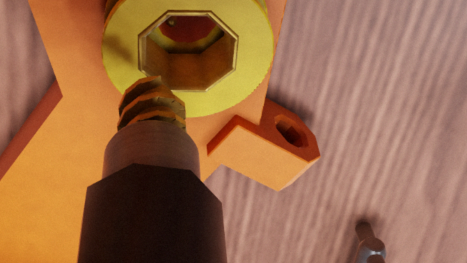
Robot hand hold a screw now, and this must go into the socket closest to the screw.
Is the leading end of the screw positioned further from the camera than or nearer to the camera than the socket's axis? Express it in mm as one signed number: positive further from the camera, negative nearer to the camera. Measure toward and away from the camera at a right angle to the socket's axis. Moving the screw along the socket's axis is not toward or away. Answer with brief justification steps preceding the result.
Leading end at (152, 98), socket at (187, 53)
Gap along the axis ≈ 10.3 mm
Pushed straight in, it lands at (153, 65)
Its miss has a component of 10.9 px further from the camera
Scale that way ≈ 4.12 px/mm
Offset = 10.9 / 4.12 = 2.6 mm
So: 2.6
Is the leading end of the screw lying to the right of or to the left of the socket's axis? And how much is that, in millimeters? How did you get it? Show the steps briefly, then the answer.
Leading end at (152, 98), socket at (187, 53)
Gap along the axis ≈ 10.3 mm
Pushed straight in, it lands at (153, 65)
Its miss has a component of 34.8 px to the left
Scale that way ≈ 5.07 px/mm
Offset = 34.8 / 5.07 = 6.9 mm
So: 6.9 mm left
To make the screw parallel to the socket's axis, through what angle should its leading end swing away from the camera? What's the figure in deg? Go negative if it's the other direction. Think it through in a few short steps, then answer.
Leading end at (152, 98)
30 mm back along its center line: (150, 223)
If it were straight, that would be at (151, 223)
The difference has a component of 0.5 px further from the camera
At about 4.44 px/mm, that's 0.5 / 4.44 = 0.1 mm
Its tail end leans asin(0.1 / 30) = 0° that way
So: 0
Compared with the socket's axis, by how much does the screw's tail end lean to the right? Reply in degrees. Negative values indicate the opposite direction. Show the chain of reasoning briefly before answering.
Leading end at (152, 98)
30 mm back along its center line: (150, 223)
If it were straight, that would be at (151, 223)
The difference has a component of 1.4 px to the left
At about 6.61 px/mm, that's 1.4 / 6.61 = 0.2 mm
Its tail end leans asin(0.2 / 30) = 0° that way
So: 0
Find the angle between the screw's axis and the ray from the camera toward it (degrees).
39
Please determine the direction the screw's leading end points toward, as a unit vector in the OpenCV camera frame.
[-0.02, -0.60, 0.80]
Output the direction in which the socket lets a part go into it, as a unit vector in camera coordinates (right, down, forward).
[-0.03, -0.59, 0.80]
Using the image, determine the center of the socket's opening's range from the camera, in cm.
13.5 cm
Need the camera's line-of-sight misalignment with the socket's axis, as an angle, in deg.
35
